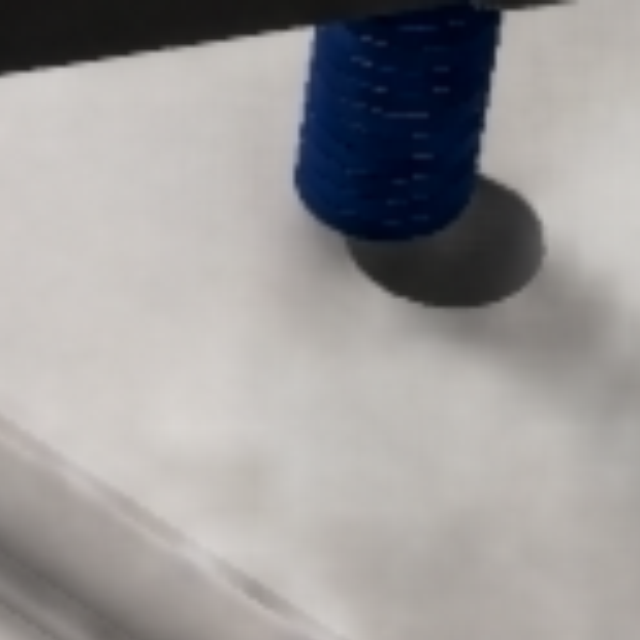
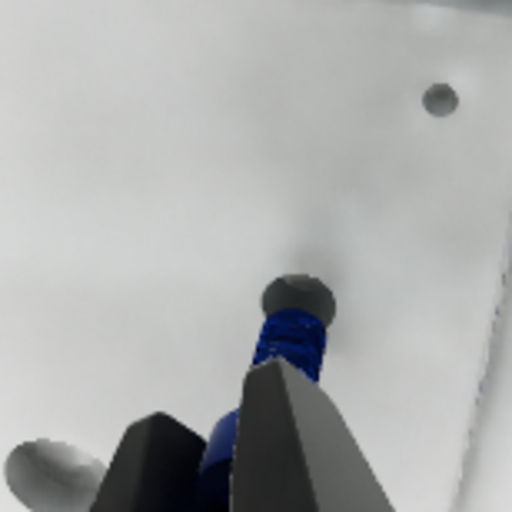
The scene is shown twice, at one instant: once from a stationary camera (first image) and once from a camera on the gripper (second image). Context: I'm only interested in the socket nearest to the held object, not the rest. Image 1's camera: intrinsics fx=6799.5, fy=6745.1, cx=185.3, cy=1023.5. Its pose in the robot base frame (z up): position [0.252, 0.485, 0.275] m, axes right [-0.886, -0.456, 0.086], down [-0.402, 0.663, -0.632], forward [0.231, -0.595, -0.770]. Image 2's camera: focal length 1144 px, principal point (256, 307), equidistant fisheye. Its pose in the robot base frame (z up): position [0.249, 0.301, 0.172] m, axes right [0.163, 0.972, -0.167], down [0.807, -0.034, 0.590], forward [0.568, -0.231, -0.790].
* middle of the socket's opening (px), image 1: (445, 235)
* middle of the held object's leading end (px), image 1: (383, 184)
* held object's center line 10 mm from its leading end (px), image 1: (408, 20)
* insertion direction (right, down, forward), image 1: [-0.09, 0.63, 0.77]
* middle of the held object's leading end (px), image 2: (294, 333)
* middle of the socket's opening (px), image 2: (298, 305)
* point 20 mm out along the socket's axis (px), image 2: (272, 417)
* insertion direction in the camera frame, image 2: [0.17, -0.59, 0.79]
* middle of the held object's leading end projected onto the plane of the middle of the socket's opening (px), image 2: (295, 330)
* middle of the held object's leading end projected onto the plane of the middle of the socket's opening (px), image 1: (382, 193)
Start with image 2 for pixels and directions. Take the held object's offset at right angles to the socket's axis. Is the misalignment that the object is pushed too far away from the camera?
Yes
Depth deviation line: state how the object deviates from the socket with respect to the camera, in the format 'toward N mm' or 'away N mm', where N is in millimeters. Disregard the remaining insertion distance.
away 3.7 mm
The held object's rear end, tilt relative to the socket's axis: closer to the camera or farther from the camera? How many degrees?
0 deg
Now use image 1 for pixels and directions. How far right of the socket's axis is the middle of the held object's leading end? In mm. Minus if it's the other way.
-3.1
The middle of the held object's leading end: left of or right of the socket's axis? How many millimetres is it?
left, 3.1 mm
